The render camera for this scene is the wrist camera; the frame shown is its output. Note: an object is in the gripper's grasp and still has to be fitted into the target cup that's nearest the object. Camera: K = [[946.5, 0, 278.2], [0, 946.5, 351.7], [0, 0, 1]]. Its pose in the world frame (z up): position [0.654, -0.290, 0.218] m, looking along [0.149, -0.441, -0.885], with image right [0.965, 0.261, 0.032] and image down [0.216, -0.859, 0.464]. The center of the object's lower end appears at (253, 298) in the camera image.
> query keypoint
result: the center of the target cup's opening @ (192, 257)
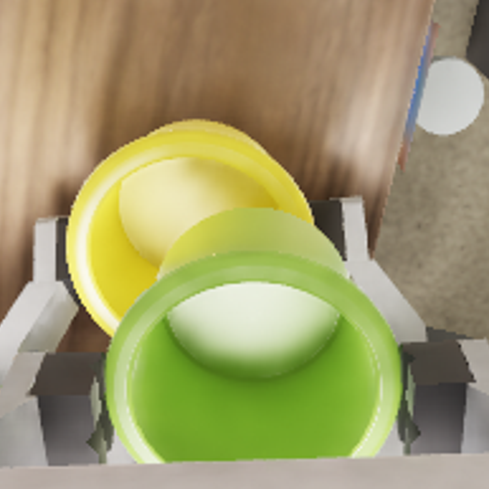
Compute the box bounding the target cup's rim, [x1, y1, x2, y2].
[89, 158, 293, 348]
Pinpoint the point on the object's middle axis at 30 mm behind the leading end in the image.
(253, 373)
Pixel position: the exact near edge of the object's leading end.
(259, 206)
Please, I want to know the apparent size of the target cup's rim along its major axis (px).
205 px
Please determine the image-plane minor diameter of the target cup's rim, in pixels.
188 px
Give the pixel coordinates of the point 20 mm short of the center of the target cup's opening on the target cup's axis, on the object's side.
(187, 295)
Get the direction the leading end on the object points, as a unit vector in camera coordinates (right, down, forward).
[-0.03, -0.49, 0.87]
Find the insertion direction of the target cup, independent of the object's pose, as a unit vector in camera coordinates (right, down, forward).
[-0.03, -0.46, 0.89]
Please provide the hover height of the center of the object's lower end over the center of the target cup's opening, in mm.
17.9 mm
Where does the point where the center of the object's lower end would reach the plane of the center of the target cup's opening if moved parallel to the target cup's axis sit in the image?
(252, 264)
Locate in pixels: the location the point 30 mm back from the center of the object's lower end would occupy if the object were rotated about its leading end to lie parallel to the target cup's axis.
(254, 369)
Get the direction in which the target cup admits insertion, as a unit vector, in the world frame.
[0.00, 0.00, -1.00]
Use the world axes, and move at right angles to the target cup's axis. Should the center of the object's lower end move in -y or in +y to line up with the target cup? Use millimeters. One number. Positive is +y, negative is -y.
-1.7
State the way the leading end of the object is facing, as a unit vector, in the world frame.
[0.00, 0.03, -1.00]
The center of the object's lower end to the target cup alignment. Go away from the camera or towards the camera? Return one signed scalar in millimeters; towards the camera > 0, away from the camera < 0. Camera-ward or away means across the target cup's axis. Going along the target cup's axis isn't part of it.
0.8
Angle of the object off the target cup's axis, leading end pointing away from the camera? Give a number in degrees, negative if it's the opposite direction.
-1
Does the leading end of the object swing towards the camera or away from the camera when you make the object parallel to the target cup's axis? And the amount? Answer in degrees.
Away, 1°
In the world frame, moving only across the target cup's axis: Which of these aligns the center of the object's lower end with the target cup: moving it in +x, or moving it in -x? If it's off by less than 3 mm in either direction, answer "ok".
-x
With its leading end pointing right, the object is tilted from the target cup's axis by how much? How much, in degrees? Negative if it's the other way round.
0
